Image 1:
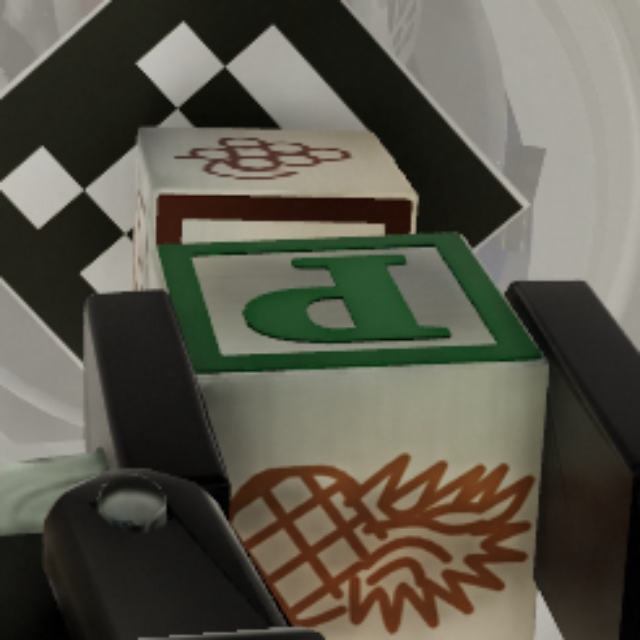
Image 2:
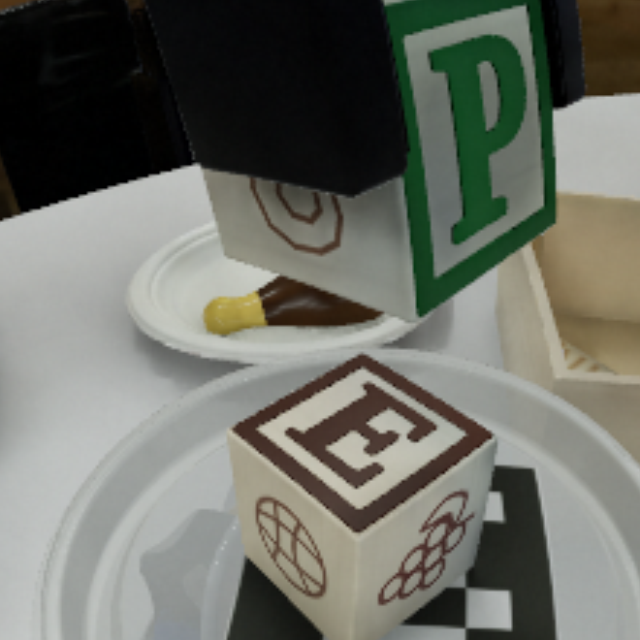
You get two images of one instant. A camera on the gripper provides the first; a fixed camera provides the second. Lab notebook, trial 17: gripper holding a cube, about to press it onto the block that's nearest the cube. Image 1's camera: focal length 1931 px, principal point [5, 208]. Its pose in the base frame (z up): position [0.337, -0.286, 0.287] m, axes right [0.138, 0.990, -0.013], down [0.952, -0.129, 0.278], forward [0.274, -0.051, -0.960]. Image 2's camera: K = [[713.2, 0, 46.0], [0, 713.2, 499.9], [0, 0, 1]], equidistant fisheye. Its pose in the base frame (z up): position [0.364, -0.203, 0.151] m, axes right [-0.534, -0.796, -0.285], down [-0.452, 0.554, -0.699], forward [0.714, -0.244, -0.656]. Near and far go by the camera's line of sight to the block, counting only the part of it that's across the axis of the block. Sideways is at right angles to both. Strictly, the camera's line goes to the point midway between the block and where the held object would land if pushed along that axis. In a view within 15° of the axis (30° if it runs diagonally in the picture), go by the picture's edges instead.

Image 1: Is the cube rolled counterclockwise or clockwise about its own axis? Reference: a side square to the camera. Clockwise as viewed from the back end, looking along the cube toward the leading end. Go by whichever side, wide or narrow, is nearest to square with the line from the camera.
Clockwise
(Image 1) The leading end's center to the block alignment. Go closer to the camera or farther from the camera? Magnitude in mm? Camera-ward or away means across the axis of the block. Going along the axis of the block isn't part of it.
Farther, 5.0 mm
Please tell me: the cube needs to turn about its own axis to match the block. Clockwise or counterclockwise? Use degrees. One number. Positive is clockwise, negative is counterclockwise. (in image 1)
3
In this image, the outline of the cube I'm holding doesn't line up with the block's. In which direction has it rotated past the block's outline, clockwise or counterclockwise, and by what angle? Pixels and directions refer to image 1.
Counterclockwise, 3°.
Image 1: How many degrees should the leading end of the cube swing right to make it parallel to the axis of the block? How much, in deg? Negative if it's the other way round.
0
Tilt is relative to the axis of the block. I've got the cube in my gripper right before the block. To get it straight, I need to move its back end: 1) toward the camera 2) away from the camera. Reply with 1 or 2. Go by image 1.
1
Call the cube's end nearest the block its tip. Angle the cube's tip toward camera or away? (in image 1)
away
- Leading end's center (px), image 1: [303, 378]
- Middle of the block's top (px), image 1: [278, 317]
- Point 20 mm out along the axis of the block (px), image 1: [302, 382]
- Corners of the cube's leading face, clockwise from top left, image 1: [148, 241], [464, 228], [450, 508], [151, 521]
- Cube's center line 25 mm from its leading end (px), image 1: [353, 505]
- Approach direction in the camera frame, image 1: [0.01, -0.28, 0.96]
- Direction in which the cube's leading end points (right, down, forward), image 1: [-0.02, -0.34, 0.94]
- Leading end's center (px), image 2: [392, 237]
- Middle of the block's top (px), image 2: [362, 429]
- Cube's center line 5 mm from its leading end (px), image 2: [387, 197]
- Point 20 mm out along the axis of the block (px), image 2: [359, 309]
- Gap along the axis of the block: 31.2 mm
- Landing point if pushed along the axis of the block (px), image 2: [392, 440]
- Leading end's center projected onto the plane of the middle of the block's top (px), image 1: [266, 277]
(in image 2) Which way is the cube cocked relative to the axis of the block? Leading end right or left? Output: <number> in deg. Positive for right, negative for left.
4
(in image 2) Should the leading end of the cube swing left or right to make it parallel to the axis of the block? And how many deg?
Left, 4°
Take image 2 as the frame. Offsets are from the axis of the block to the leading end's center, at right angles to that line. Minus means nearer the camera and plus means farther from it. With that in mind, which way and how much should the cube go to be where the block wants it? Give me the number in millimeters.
+2.2 mm
